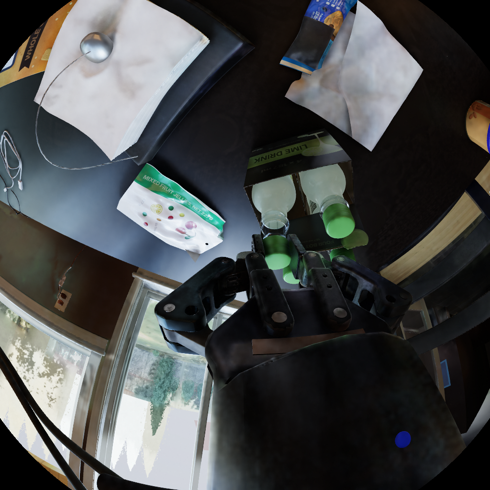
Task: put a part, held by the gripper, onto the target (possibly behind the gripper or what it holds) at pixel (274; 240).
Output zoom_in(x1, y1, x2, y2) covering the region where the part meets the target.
zoom_in(220, 190, 320, 290)
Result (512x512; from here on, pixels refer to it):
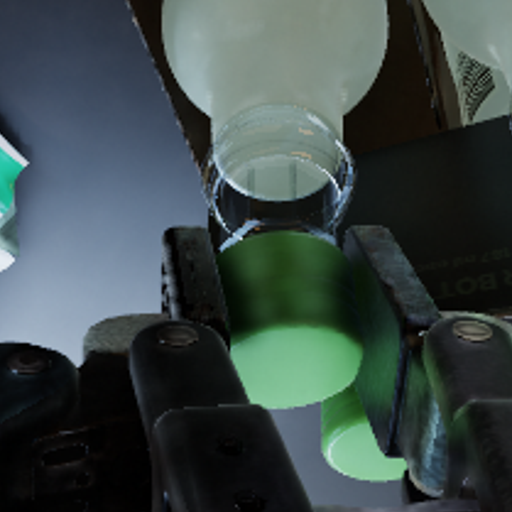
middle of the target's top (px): (279, 259)
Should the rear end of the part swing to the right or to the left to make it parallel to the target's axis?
left
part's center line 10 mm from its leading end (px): (282, 329)
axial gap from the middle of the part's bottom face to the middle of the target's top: 4.5 mm
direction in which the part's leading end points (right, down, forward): [-0.01, -0.79, 0.62]
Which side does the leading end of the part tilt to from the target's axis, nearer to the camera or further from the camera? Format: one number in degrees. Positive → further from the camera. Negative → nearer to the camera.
-5
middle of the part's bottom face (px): (276, 279)
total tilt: 7°
